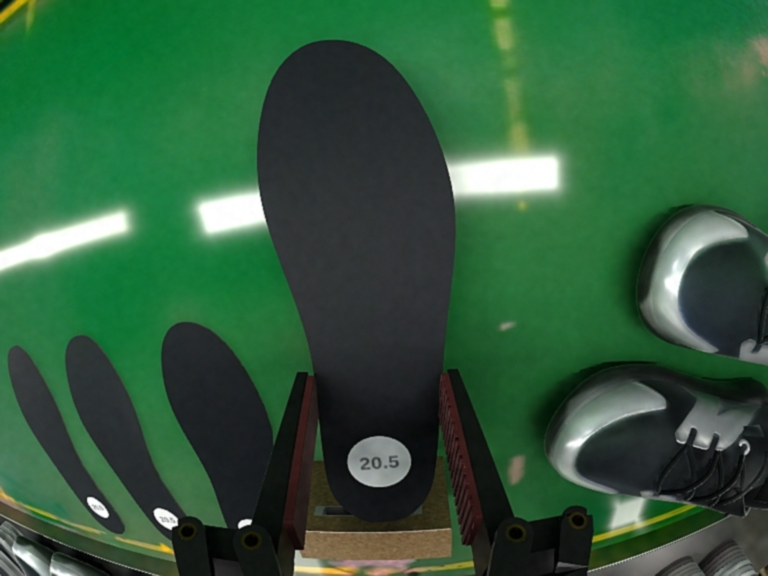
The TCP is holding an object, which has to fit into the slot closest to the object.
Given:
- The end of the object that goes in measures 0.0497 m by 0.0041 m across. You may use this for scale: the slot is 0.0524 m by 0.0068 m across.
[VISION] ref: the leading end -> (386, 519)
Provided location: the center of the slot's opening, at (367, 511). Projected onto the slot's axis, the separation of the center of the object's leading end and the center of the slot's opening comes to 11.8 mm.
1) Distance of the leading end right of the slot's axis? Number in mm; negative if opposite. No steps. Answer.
9

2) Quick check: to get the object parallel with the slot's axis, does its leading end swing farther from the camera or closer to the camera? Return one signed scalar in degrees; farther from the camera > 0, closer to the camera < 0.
5

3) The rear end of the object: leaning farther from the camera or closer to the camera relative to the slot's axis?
farther

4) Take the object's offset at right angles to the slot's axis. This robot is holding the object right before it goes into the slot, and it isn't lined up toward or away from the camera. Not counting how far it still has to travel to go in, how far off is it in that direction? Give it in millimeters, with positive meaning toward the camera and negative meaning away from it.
+19 mm

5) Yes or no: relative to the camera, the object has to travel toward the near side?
No

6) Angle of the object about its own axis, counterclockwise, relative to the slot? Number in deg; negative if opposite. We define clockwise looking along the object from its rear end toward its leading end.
4

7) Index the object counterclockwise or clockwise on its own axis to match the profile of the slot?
clockwise

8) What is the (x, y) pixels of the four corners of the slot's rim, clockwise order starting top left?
(324, 506), (413, 505), (413, 513), (322, 514)

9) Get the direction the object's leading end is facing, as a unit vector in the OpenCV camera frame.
[0.10, 0.98, 0.18]

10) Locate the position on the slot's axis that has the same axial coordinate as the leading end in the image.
(365, 497)

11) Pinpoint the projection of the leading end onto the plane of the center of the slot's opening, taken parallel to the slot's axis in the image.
(388, 532)

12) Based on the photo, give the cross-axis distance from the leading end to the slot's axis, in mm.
21
